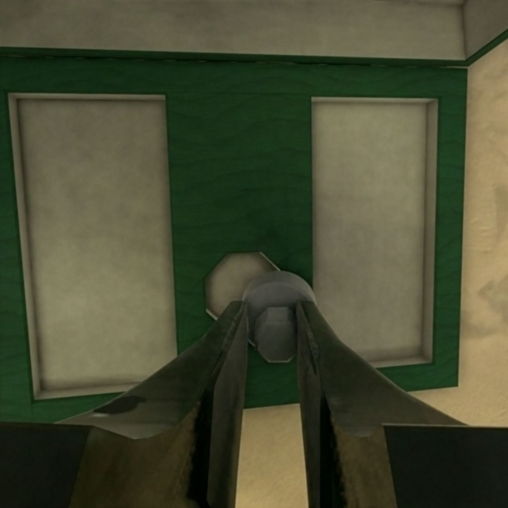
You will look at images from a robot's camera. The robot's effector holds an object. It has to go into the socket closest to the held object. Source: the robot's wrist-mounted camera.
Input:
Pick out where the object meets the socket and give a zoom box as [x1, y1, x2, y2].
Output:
[140, 180, 360, 400]
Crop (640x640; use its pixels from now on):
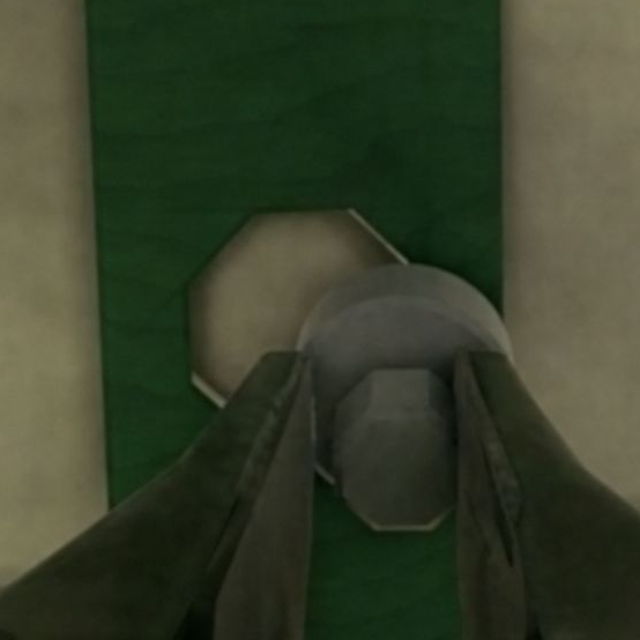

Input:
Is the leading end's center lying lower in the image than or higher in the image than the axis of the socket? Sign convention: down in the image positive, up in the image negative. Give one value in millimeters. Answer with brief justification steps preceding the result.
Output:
Leading end at [403, 362], socket at [308, 328]
Gap along the axis ≈ 6.7 mm
Pushed straight in, it lands at [391, 350]
Its miss has a component of 25.1 px down in the image
Scale that way ≈ 7.87 px/mm
Offset = 25.1 / 7.87 = 3.2 mm
Answer: 3.2

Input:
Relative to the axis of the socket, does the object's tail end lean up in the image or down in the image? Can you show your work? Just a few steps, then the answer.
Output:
Leading end at [403, 362]
20 mm back along its center line: [402, 437]
If it were straight, that would be at [446, 404]
The difference has a component of 33.2 px down in the image
At about 9.16 px/mm, that's 33.2 / 9.16 = 3.6 mm
Its tail end leans asin(3.6 / 20) = 10° that way, so its leading end points up in the image
Answer: Down

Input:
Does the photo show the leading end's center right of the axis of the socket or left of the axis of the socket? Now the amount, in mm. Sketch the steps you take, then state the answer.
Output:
Leading end at [403, 362], socket at [308, 328]
Gap along the axis ≈ 6.7 mm
Pushed straight in, it lands at [391, 350]
Its miss has a component of 83.0 px right
Scale that way ≈ 7.87 px/mm
Offset = 83.0 / 7.87 = 10.5 mm
Answer: 10.5 mm right

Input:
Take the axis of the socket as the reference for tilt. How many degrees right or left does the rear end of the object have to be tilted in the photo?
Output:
13° right.

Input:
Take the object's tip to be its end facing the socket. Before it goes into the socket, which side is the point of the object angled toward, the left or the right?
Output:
It's angled toward the right.

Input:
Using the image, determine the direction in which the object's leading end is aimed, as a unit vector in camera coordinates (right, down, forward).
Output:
[0.06, -0.30, 0.95]
